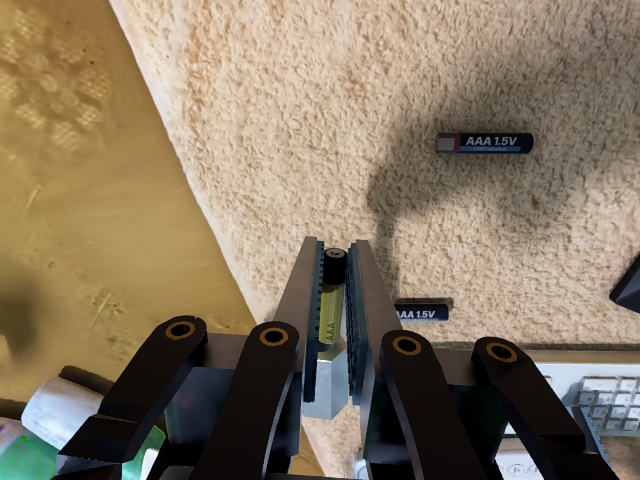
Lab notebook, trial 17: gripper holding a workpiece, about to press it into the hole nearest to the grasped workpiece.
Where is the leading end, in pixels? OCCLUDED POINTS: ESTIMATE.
(328, 336)
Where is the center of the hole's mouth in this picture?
(320, 343)
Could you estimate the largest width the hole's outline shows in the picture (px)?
26
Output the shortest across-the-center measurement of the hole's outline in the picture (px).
16
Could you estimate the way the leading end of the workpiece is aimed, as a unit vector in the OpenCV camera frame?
[-0.06, 0.89, 0.46]
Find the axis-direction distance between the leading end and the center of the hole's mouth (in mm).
2.2
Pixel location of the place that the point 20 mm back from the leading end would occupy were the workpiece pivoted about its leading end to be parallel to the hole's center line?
(327, 297)
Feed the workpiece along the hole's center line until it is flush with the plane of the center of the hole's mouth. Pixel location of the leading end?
(328, 341)
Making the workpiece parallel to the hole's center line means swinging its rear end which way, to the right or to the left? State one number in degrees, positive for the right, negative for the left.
-4
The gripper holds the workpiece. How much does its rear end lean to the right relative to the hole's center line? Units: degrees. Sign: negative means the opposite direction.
4
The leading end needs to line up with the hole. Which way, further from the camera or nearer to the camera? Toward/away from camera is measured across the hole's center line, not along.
Nearer
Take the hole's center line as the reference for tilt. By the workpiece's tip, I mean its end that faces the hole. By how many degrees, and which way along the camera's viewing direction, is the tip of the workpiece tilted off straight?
6° away from the camera
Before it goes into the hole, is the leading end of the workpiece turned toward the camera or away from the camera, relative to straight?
away
